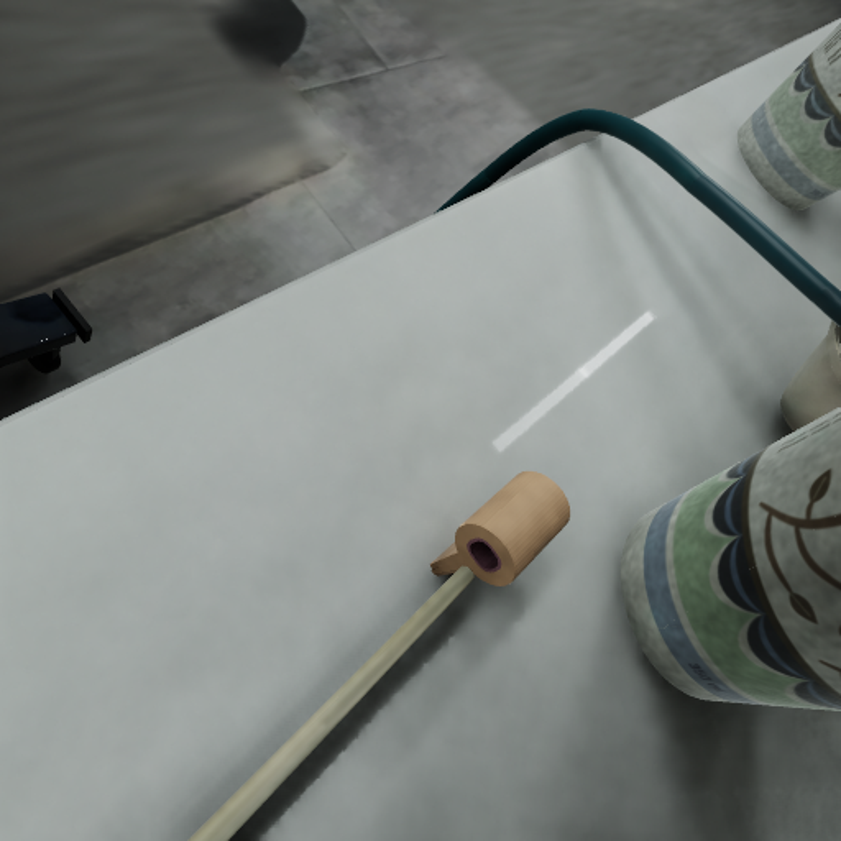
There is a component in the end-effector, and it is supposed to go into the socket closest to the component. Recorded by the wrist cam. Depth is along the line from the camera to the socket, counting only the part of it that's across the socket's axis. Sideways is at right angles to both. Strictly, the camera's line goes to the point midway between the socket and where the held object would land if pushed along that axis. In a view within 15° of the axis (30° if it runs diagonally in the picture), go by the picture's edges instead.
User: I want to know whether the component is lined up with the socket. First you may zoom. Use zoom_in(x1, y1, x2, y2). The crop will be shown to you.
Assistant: zoom_in(340, 520, 510, 690)
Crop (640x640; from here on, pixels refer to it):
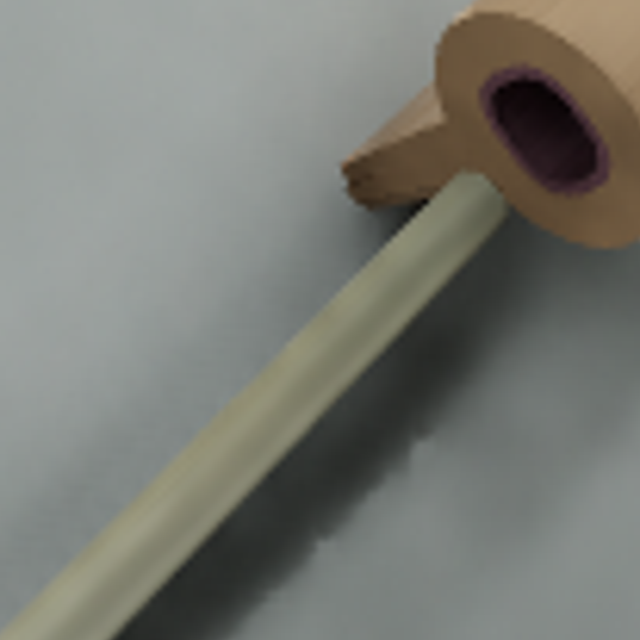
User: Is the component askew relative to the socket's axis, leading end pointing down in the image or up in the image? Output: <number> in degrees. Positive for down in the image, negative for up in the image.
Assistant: -1
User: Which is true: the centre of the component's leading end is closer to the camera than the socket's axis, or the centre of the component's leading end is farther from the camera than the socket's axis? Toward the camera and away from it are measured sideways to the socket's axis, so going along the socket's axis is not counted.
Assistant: Farther
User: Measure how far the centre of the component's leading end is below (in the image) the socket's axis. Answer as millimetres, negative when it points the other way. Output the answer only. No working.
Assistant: 0
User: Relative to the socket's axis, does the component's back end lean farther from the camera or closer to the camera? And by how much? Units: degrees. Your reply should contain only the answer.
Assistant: 4 deg farther
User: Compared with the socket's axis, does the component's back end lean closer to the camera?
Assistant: No
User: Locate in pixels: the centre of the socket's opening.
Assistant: x=544, y=131
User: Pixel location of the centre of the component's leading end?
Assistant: x=487, y=190
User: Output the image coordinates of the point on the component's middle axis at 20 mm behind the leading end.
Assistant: x=276, y=409
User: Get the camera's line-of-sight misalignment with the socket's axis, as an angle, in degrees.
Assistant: 55
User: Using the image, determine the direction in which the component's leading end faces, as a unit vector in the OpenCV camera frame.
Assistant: [0.65, -0.51, 0.57]
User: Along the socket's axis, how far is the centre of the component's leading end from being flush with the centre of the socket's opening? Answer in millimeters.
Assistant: 1 mm
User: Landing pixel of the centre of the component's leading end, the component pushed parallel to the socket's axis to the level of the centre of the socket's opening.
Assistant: x=500, y=178
